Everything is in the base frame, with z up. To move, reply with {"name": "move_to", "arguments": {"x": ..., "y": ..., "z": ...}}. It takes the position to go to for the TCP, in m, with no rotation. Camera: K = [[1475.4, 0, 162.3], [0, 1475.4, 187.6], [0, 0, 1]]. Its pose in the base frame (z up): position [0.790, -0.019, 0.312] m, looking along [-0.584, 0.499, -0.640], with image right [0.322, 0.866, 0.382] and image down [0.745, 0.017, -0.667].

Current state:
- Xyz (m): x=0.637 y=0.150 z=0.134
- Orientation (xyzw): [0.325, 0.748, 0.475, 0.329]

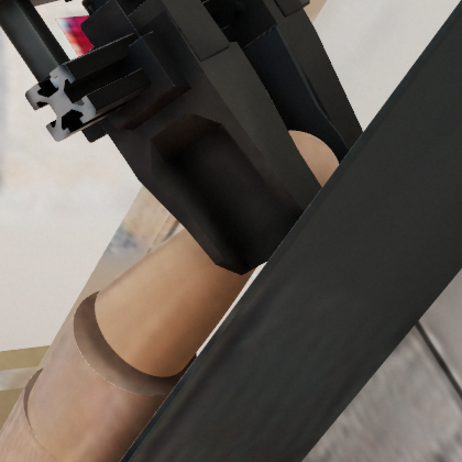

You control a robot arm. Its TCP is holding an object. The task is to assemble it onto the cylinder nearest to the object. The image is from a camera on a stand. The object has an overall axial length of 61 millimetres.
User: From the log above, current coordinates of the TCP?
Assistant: x=0.637 y=0.150 z=0.134
